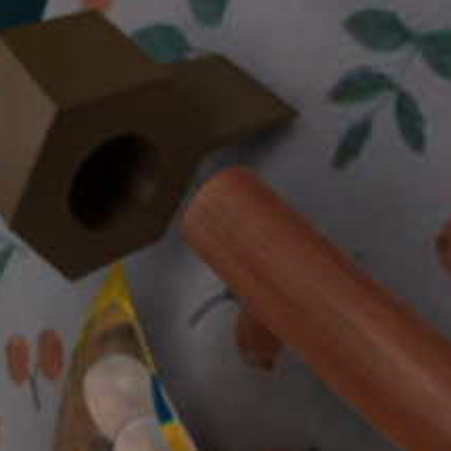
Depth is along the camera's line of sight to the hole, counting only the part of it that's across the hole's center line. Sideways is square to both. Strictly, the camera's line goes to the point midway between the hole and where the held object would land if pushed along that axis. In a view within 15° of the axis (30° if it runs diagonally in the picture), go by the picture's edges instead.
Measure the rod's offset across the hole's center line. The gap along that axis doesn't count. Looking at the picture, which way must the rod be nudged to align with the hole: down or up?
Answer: Down
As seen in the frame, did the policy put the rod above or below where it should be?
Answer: Above
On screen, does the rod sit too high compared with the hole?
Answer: Yes
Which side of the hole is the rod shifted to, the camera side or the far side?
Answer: The far side, 1.6 mm.
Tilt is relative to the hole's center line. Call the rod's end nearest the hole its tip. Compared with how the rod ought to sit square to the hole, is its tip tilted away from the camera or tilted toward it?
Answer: Toward it
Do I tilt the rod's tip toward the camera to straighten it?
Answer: No.
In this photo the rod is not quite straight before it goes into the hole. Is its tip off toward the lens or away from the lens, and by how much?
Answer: Toward the lens, 7°
